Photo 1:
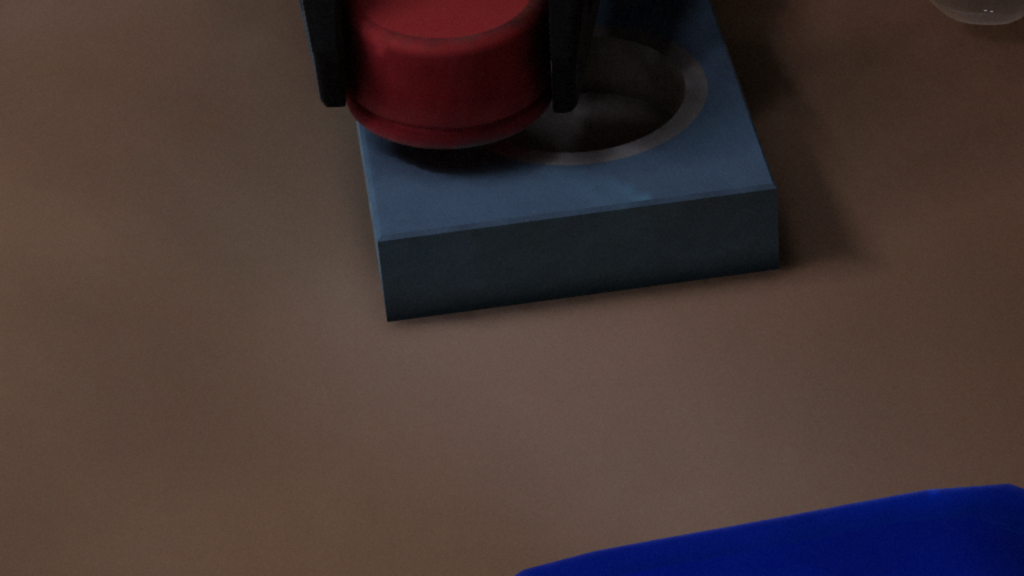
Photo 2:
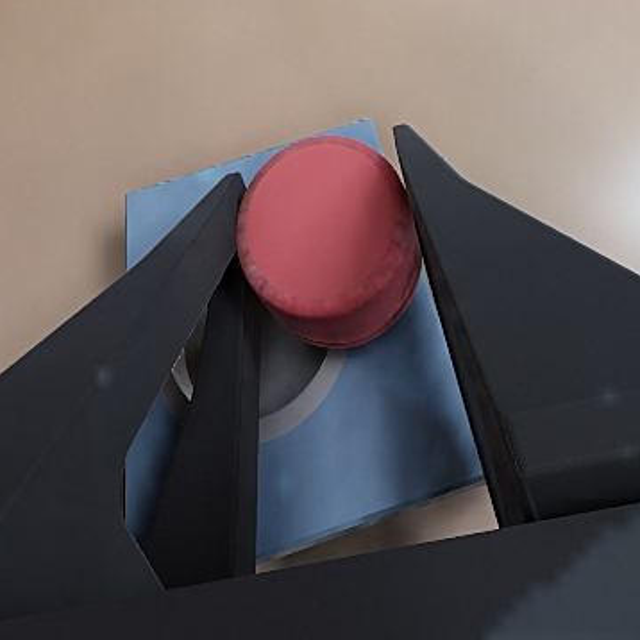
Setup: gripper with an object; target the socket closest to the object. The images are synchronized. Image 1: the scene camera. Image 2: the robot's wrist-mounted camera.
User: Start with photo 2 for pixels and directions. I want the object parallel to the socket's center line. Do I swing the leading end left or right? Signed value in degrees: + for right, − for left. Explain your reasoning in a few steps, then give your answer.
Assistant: Leading end at [339, 251]
10 mm back along its center line: [328, 231]
If it were straight, that would be at [331, 232]
The difference has a component of 2.4 px left
At about 5.42 px/mm, that's 2.4 / 5.42 = 0.4 mm
Its back end leans asin(0.4 / 10) = 2° that way, so its leading end points right
So: -2
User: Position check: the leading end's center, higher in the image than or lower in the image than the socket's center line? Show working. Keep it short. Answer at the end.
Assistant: Leading end at [339, 251], socket at [249, 311]
Gap along the axis ≈ 5.6 mm
Pushed straight in, it lands at [343, 260]
Its miss has a component of 46.4 px toward the top of the picture
Scale that way ≈ 5.6 px/mm
Offset = 46.4 / 5.6 = 8.3 mm
So: Higher
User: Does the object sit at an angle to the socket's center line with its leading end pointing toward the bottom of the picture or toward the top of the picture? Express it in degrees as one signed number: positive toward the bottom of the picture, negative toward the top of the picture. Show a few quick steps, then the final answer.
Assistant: Leading end at [339, 251]
10 mm back along its center line: [328, 231]
If it were straight, that would be at [331, 232]
The difference has a component of 0.9 px toward the top of the picture
At about 5.72 px/mm, that's 0.9 / 5.72 = 0.2 mm
Its back end leans asin(0.2 / 10) = 1° that way, so its leading end points toward the bottom of the picture
So: 1
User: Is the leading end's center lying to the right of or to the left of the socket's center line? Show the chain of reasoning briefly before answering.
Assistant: Leading end at [339, 251], socket at [249, 311]
Gap along the axis ≈ 5.6 mm
Pushed straight in, it lands at [343, 260]
Its miss has a component of 92.3 px right
Scale that way ≈ 4.96 px/mm
Offset = 92.3 / 4.96 = 18.6 mm
So: Right
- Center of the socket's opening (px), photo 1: [577, 92]
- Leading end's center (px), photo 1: [450, 91]
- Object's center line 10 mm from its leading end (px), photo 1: [447, 36]
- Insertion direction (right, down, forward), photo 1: [0.07, 0.81, 0.58]
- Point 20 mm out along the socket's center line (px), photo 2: [219, 280]
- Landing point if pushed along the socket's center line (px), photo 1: [453, 121]
